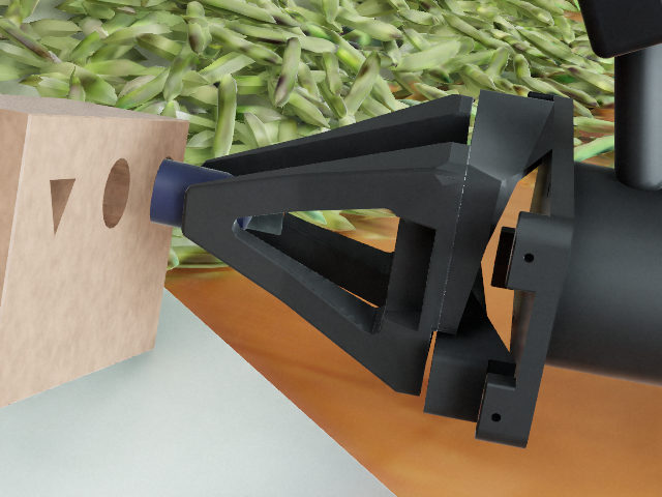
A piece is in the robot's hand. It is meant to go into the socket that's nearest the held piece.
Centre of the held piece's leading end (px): [158, 190]
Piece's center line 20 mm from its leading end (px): [227, 205]
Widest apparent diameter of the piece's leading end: 65 px
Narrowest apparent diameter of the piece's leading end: 11 px
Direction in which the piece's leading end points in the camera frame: [-0.98, -0.21, 0.06]
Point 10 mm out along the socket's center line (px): [149, 199]
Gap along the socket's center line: 11.6 mm
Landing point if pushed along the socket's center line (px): [120, 183]
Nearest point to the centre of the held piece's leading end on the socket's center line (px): [155, 200]

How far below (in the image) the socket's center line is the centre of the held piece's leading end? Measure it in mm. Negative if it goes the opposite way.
-2.9

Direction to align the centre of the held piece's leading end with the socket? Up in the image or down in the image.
Down

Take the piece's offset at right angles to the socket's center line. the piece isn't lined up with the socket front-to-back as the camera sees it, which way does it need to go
forward, toward the camera

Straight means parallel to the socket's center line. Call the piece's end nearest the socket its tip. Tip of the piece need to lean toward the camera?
No

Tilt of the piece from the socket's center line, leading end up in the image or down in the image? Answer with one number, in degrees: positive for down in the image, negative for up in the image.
-1
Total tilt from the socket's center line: 8°
